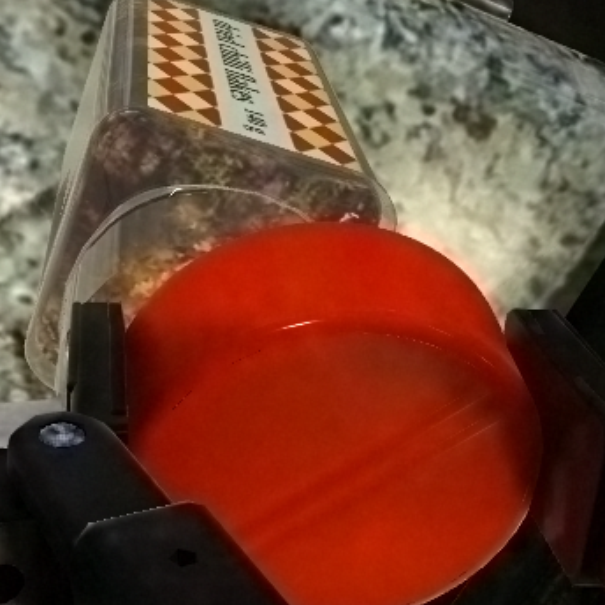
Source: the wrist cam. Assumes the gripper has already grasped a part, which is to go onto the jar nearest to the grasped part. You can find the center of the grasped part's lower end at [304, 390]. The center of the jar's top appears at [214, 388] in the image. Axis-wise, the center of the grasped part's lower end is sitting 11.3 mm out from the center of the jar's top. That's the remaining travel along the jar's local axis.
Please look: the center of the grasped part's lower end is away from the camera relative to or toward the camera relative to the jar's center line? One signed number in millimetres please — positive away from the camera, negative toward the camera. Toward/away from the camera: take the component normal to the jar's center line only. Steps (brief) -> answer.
Leading end at [304, 390], jar at [214, 388]
Gap along the axis ≈ 11.3 mm
Pushed straight on, it lands at [295, 352]
Its miss has a component of 22.7 px toward the camera
Scale that way ≈ 5.46 px/mm
Offset = 22.7 / 5.46 = 4.2 mm
So: -4.2
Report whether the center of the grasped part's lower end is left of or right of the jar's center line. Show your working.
Leading end at [304, 390], jar at [214, 388]
Gap along the axis ≈ 11.3 mm
Pushed straight on, it lands at [295, 352]
Its miss has a component of 86.2 px right
Scale that way ≈ 6.42 px/mm
Offset = 86.2 / 6.42 = 13.4 mm
So: Right
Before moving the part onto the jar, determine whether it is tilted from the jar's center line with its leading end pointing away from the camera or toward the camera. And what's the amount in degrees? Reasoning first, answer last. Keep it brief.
If it were straight, the part would be seen about 33° from end-on
It's seen about 38° from end-on
Its back end leans 38 - 33 = 5° away from the camera, so its leading end points toward the camera
So: Toward, 5 deg
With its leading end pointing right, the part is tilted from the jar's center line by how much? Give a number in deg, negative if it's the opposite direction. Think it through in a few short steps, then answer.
Leading end at [304, 390]
20 mm back along its center line: [327, 481]
If it were straight, that would be at [324, 470]
The difference has a component of 1.6 px right
At about 7.69 px/mm, that's 1.6 / 7.69 = 0.2 mm
Its back end leans asin(0.2 / 20) = 1° that way, so its leading end points left
So: -1
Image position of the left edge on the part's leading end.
[114, 422]
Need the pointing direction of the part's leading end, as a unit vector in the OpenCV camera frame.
[0.01, -0.54, 0.84]
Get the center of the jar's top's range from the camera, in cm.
18.6 cm
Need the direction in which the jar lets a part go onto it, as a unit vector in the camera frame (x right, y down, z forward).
[0.04, -0.46, 0.89]
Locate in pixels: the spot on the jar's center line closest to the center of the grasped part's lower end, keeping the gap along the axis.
[218, 428]
